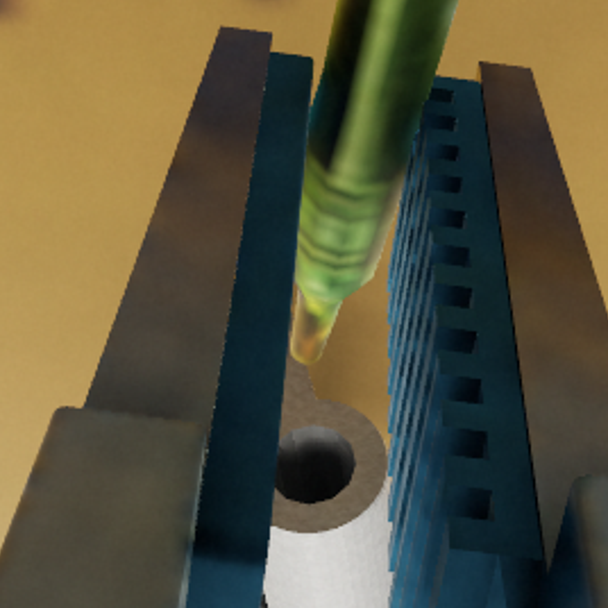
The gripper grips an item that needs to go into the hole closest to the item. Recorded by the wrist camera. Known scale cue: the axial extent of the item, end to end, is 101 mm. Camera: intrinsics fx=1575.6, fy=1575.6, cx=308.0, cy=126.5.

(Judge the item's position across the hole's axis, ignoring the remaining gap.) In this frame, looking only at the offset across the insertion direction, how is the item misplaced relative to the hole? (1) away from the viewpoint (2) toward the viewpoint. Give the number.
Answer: 1
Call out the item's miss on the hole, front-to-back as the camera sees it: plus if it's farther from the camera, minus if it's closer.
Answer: +4 mm
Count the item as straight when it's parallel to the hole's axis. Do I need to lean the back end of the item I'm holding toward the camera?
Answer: No.
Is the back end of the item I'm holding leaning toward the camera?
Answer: Yes.
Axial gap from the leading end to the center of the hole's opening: 14 mm
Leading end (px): [306, 348]
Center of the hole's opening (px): [311, 464]
